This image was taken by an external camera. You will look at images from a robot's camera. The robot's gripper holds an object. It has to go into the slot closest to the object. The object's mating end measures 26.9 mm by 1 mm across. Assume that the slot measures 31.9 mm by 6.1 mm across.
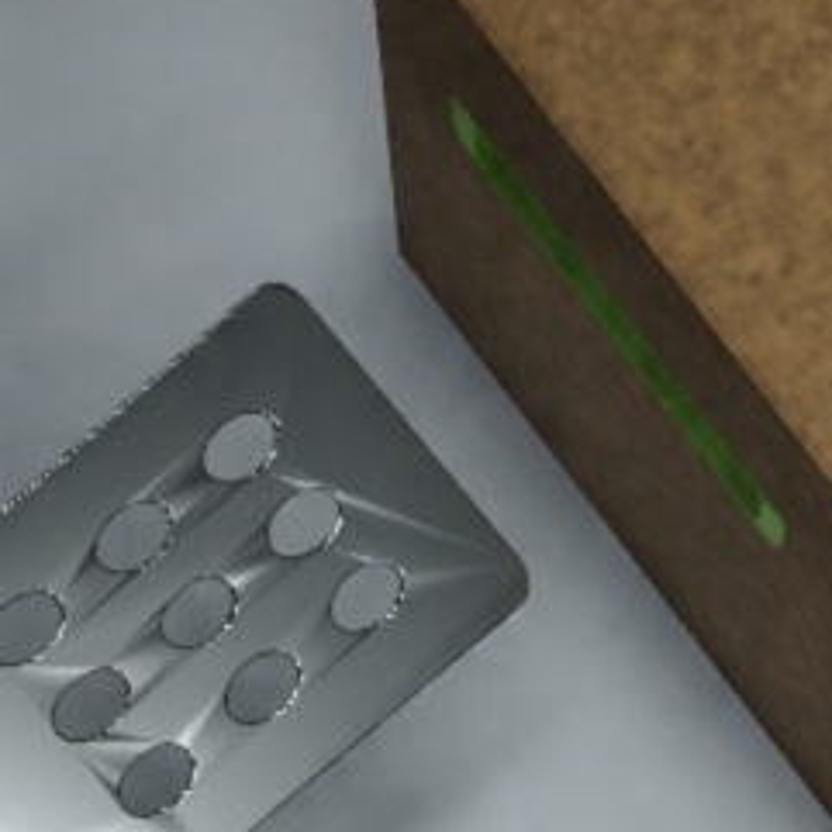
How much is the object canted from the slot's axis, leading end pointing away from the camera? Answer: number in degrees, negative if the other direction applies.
7
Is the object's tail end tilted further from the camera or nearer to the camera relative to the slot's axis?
Nearer
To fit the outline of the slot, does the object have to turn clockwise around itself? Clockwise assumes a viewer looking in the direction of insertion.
No
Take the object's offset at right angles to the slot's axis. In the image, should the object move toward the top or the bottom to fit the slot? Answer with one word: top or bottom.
bottom
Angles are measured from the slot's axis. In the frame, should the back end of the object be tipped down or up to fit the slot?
up
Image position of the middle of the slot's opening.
(615, 323)
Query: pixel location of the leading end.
(413, 429)
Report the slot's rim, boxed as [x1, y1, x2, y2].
[472, 121, 761, 524]
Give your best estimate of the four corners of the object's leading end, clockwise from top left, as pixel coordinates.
(283, 272), (287, 271), (540, 583), (536, 583)
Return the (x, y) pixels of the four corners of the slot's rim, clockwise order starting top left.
(472, 121), (761, 496), (758, 524), (474, 155)
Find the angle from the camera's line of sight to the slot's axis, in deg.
78
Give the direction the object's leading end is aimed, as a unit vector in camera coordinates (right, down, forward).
[0.66, -0.64, 0.39]
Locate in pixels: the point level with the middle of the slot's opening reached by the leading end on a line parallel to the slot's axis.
(601, 304)
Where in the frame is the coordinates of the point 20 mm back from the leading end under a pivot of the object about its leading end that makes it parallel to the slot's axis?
(154, 601)
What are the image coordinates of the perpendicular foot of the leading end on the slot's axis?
(427, 448)
